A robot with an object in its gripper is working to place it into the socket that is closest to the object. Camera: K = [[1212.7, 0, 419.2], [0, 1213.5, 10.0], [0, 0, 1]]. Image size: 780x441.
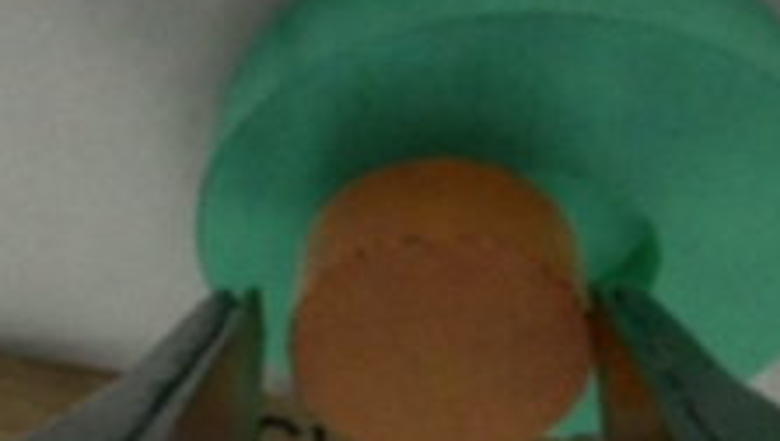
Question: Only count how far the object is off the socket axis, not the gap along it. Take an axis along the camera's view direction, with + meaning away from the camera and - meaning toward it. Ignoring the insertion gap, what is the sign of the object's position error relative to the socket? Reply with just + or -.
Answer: -

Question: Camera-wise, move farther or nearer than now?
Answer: Farther

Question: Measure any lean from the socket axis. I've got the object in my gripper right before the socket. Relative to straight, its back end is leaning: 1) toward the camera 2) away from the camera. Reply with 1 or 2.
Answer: 1

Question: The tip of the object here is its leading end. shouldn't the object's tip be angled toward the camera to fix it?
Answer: yes

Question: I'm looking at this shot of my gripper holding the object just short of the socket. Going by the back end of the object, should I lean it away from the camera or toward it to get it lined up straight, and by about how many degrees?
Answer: Away from the camera, 11°

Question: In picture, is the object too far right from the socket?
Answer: No

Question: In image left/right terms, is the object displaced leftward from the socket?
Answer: Yes
